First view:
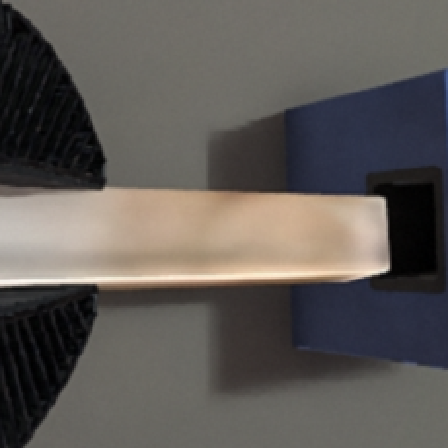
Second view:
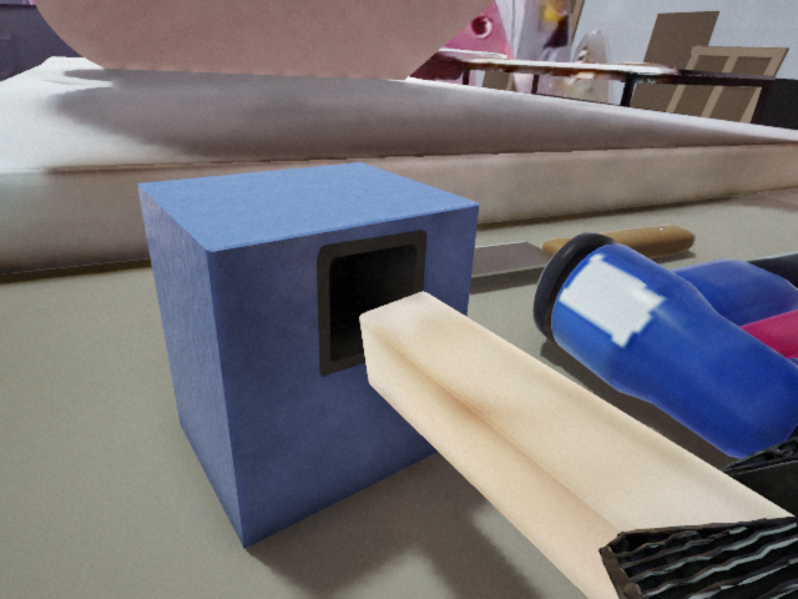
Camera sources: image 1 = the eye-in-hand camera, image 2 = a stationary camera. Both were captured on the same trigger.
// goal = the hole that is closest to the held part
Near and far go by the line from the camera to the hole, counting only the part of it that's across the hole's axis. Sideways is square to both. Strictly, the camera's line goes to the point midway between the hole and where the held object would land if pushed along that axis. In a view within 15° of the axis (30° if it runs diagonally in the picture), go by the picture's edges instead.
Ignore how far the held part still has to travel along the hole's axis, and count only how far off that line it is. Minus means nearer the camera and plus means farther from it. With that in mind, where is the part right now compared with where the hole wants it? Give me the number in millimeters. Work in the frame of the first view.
+7 mm

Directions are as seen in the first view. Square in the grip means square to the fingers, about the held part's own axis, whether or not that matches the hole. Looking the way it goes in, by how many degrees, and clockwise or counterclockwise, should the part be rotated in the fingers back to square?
It should be rotated 10° clockwise back to square.

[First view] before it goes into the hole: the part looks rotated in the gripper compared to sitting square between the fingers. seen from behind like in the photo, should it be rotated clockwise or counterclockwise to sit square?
clockwise

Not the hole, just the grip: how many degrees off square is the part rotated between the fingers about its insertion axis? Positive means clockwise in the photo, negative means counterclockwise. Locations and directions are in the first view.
-10°

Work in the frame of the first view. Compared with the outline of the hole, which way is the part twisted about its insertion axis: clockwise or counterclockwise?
It's twisted counterclockwise.

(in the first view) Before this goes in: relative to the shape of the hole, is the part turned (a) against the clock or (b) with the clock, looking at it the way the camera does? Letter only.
a

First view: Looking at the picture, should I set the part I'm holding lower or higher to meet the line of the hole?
higher

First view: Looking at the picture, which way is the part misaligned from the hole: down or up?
Down

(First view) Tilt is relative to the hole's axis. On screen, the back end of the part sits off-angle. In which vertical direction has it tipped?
Up
